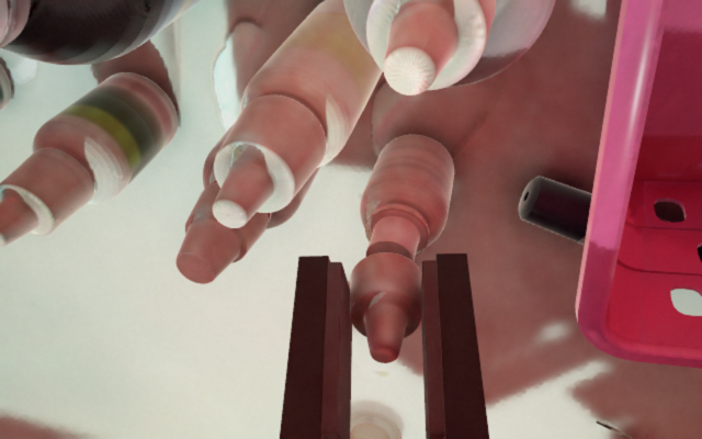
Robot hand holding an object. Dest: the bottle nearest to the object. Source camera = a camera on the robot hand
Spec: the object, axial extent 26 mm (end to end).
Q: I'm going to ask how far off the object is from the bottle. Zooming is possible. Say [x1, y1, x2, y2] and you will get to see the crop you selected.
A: [270, 190, 470, 390]
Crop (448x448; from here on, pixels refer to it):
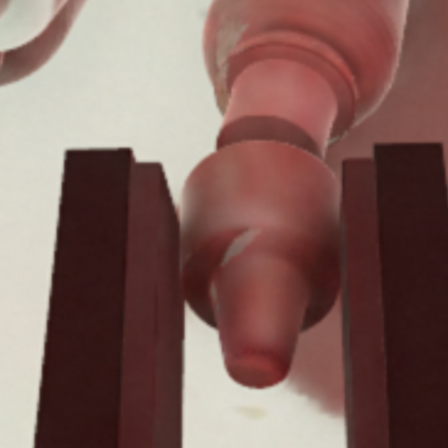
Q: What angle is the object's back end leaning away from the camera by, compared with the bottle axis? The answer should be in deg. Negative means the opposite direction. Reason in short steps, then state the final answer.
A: Leading end at (261, 202)
20 mm back along its center line: (258, 327)
If it were straight, that would be at (224, 334)
The difference has a component of 13.5 px nearer to the camera
At about 6.13 px/mm, that's 13.5 / 6.13 = 2.2 mm
Its back end leans asin(2.2 / 20) = 6° that way, so its leading end points further from the camera
Answer: -6
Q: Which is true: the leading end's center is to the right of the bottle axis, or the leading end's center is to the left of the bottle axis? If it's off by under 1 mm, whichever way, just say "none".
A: none
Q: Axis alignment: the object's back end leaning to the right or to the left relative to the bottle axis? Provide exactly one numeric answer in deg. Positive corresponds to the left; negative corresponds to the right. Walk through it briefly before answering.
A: Leading end at (261, 202)
20 mm back along its center line: (258, 327)
If it were straight, that would be at (224, 334)
The difference has a component of 30.8 px to the right
At about 9.71 px/mm, that's 30.8 / 9.71 = 3.2 mm
Its back end leans asin(3.2 / 20) = 9° that way, so its leading end points to the left
Answer: -9
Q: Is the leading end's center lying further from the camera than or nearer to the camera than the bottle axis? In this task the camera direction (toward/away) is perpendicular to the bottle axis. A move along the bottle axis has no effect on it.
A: further
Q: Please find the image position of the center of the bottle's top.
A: (267, 156)
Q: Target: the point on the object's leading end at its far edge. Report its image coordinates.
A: (246, 261)
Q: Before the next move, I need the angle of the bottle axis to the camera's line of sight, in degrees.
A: 43
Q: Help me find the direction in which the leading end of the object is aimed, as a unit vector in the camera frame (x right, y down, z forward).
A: [0.07, -0.56, 0.83]
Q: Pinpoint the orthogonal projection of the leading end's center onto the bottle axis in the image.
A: (258, 188)
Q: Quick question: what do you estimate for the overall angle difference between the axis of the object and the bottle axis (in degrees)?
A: 11
